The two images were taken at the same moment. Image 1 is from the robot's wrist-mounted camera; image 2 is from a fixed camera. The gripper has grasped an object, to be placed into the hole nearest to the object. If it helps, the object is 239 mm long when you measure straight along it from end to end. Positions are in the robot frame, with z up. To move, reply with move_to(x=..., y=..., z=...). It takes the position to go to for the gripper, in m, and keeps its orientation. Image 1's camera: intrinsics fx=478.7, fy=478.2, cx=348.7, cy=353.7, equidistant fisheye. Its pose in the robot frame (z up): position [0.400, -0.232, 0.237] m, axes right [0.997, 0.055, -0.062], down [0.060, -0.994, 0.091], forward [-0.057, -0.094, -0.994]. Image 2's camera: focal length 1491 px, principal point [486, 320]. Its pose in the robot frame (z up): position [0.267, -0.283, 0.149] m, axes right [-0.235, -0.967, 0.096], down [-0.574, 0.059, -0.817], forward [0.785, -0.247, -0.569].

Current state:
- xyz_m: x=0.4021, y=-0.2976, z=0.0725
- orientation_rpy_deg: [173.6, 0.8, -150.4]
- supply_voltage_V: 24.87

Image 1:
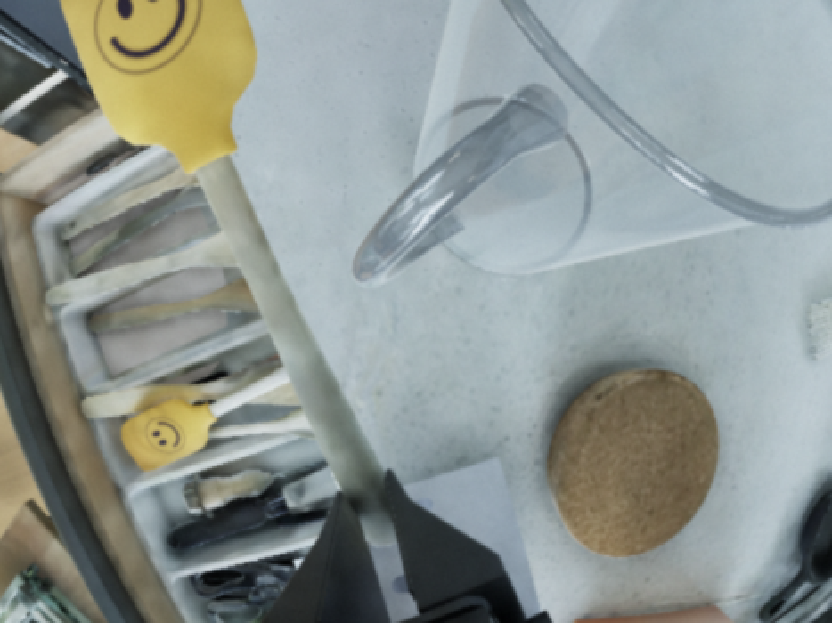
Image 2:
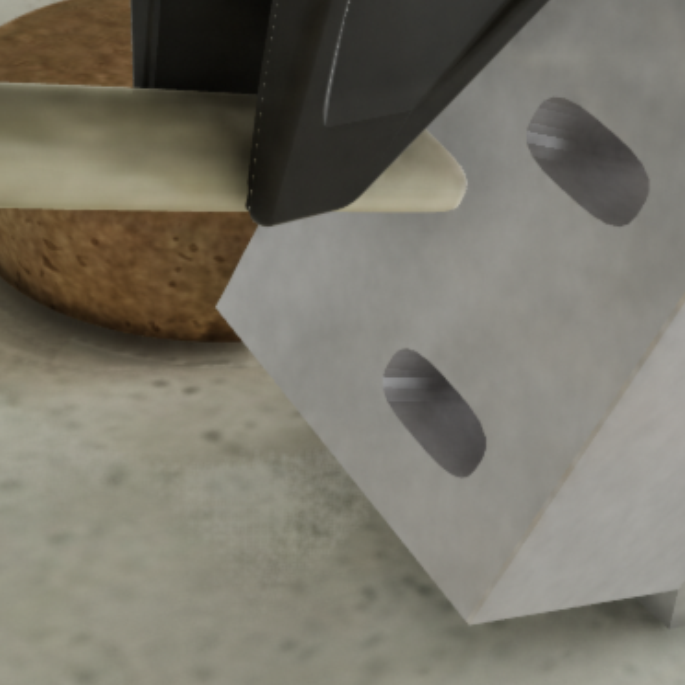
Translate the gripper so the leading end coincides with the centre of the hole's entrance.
move_to(x=0.4142, y=-0.3210, z=0.0645)
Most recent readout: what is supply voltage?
24.87 V
